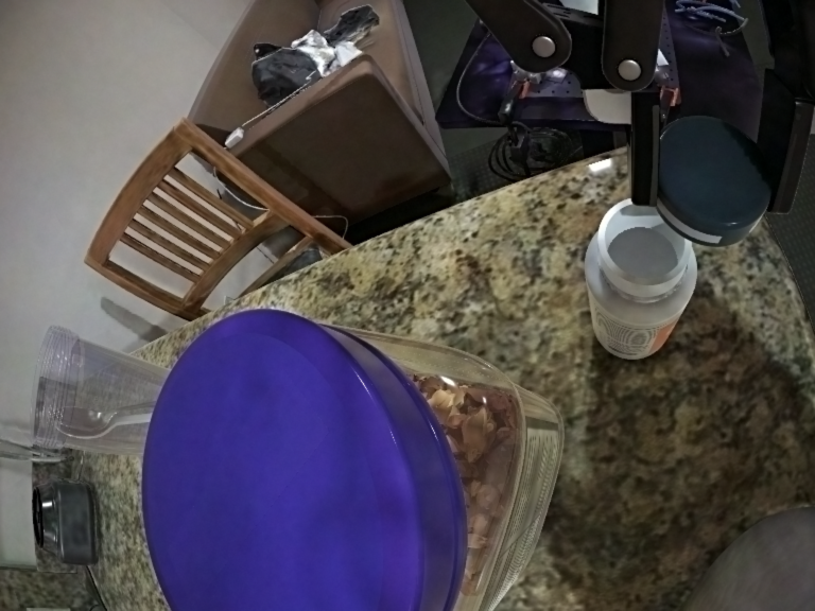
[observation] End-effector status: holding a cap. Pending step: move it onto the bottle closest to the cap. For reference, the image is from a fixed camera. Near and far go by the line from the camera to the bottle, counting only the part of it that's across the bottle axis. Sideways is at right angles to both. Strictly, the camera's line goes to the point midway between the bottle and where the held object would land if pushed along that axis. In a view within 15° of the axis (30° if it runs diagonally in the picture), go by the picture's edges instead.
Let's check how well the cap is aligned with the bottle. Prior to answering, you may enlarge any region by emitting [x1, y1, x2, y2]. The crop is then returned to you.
[495, 70, 815, 390]
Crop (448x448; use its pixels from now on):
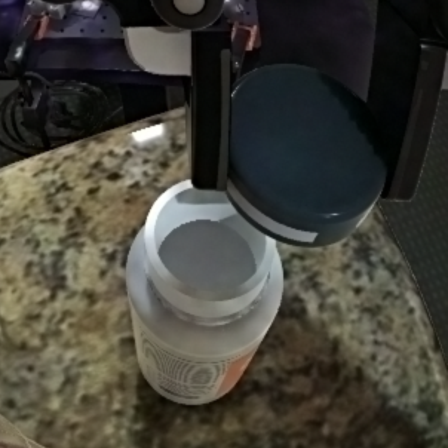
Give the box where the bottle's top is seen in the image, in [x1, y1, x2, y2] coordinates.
[144, 177, 275, 301]
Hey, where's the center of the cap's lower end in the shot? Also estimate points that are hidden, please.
(294, 167)
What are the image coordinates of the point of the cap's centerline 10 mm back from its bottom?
(303, 143)
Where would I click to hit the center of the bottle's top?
(210, 235)
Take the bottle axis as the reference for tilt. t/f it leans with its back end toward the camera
true
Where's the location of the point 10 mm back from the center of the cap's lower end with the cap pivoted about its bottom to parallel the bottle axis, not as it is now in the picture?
(301, 140)
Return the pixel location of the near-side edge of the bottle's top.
(192, 298)
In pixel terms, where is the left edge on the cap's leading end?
(215, 144)
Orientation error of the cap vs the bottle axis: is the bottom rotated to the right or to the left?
left
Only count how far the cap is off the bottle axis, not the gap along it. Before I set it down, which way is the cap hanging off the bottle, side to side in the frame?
Right
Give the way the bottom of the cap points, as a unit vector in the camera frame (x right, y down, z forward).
[0.47, 0.25, 0.85]
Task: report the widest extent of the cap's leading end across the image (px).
169 px
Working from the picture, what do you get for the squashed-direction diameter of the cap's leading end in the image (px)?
136 px
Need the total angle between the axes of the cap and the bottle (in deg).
3.9°
